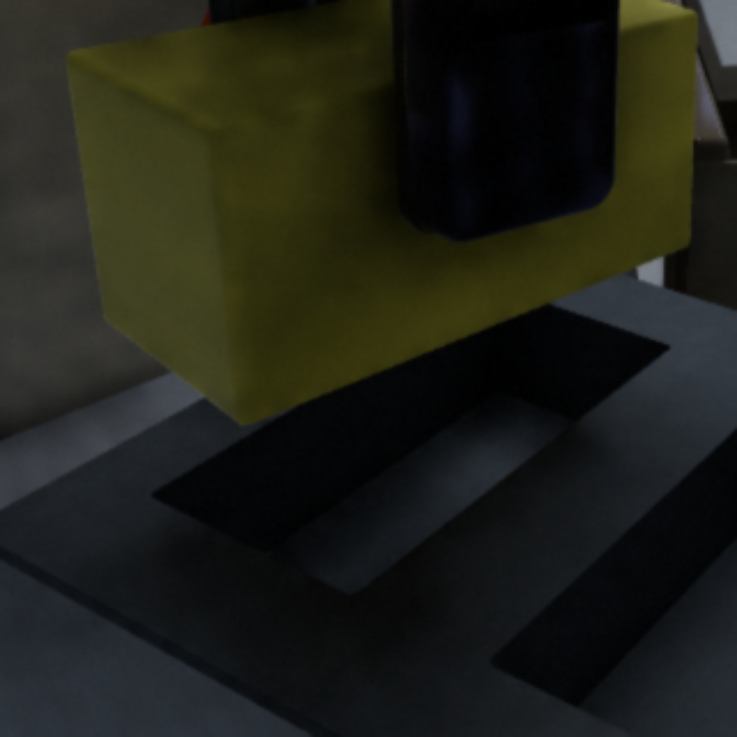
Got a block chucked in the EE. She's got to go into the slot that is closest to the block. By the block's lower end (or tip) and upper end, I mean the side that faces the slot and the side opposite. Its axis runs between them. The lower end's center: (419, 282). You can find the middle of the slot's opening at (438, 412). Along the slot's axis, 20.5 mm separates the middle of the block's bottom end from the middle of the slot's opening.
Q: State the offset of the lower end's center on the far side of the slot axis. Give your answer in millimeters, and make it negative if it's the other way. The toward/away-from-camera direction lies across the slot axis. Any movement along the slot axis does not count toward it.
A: -5.4

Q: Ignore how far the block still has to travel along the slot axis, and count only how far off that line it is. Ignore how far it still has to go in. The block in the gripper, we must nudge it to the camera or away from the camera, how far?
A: Away from the camera, 5.4 mm.

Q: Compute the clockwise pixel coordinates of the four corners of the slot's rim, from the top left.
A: (147, 495), (497, 286), (673, 346), (352, 596)

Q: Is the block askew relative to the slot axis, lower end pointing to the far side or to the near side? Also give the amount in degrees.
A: 1° to the near side

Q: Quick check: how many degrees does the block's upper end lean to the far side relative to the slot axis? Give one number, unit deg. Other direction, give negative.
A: 1

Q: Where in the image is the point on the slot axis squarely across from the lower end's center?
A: (432, 260)

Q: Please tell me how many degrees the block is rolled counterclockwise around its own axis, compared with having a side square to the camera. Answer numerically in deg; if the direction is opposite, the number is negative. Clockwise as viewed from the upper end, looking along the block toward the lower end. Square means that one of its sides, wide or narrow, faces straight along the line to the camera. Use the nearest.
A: 34

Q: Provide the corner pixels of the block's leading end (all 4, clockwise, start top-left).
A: (101, 322), (540, 180), (692, 247), (242, 431)

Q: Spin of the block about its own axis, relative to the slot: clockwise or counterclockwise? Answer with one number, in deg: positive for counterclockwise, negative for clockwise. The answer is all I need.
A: -13

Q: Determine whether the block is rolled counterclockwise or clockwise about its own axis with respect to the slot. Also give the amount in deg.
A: 13° clockwise

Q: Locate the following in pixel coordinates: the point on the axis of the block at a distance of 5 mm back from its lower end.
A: (417, 241)
